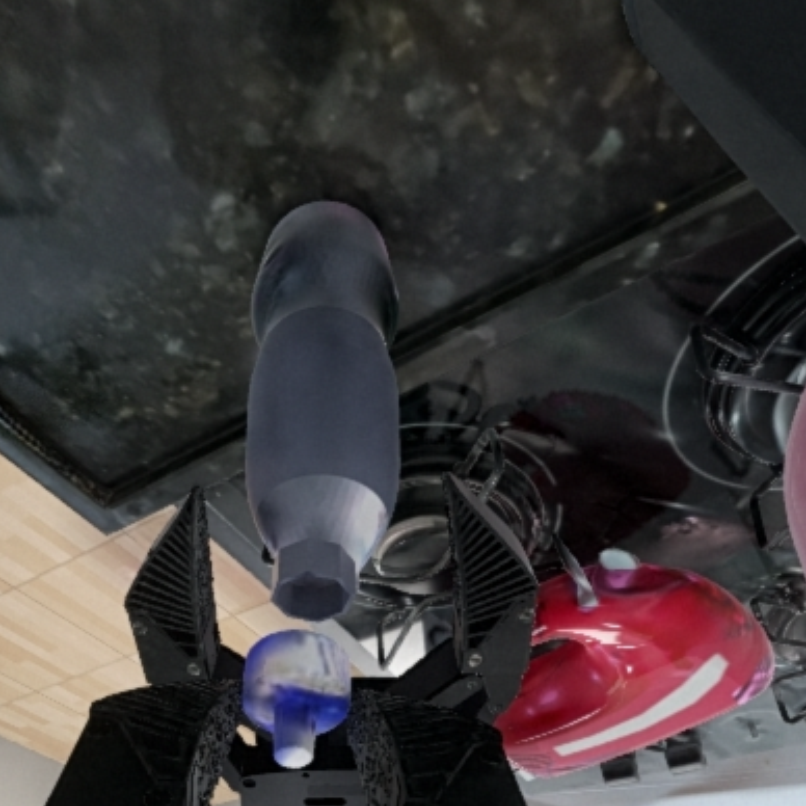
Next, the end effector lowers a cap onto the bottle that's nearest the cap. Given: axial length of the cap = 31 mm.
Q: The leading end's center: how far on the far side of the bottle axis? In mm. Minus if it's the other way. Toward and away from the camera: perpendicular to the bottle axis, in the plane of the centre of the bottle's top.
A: +11.5
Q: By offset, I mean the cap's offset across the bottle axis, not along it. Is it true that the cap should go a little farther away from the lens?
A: No
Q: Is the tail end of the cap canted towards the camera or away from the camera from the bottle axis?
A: Towards
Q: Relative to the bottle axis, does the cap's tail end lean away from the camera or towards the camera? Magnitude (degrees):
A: 9° towards
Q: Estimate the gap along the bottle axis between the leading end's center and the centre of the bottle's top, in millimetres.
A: 15.0
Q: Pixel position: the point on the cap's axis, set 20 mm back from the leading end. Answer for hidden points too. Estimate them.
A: x=294, y=721
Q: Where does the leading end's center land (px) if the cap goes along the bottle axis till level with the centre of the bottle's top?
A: x=299, y=620
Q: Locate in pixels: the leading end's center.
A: x=297, y=663
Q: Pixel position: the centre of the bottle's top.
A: x=312, y=598
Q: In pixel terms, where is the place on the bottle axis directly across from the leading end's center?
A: x=311, y=642
